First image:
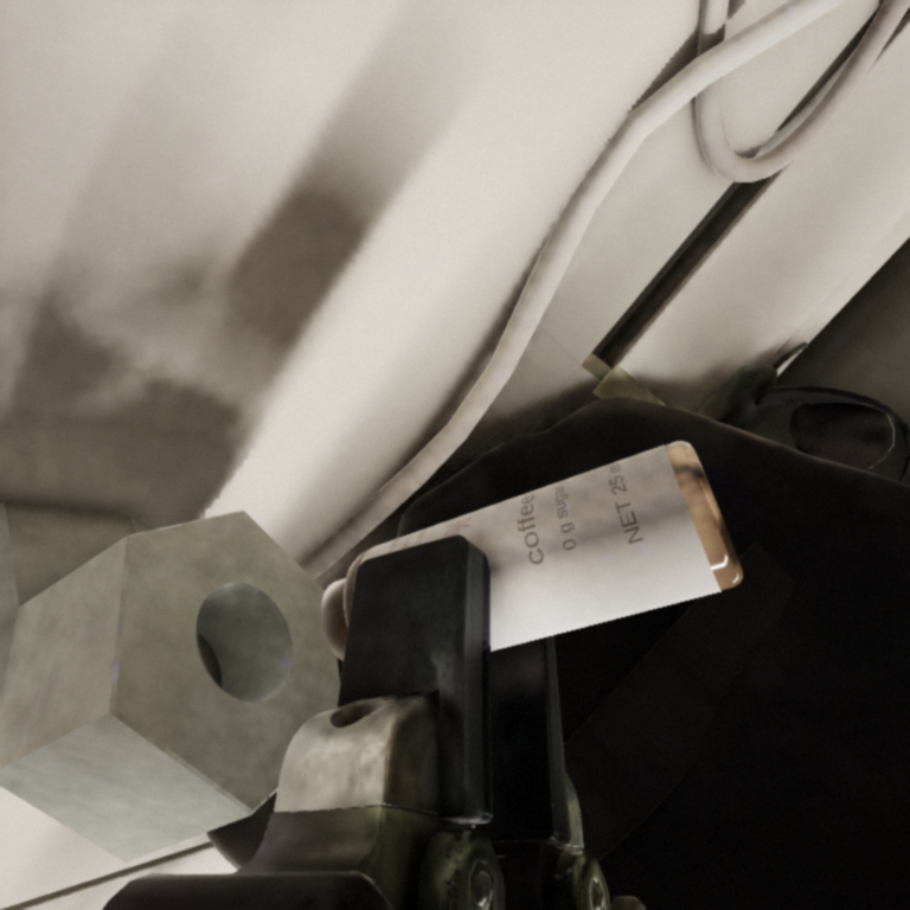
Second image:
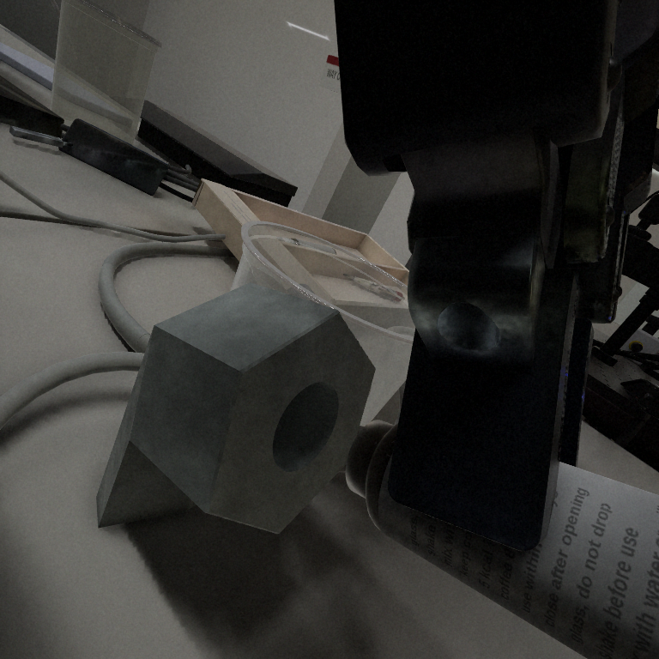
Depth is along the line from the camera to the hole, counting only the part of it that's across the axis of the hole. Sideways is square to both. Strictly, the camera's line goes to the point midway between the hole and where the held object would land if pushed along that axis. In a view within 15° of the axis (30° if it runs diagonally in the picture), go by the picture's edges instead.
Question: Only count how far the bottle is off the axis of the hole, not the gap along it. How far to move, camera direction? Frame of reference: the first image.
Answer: 2.8 mm toward the camera.
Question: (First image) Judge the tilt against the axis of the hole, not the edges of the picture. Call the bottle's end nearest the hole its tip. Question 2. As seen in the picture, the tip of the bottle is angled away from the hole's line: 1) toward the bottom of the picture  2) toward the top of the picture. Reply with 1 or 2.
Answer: 2
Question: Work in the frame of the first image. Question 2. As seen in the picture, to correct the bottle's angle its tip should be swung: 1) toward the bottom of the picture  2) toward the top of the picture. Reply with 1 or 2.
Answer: 1
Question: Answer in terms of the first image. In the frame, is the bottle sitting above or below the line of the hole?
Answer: Below
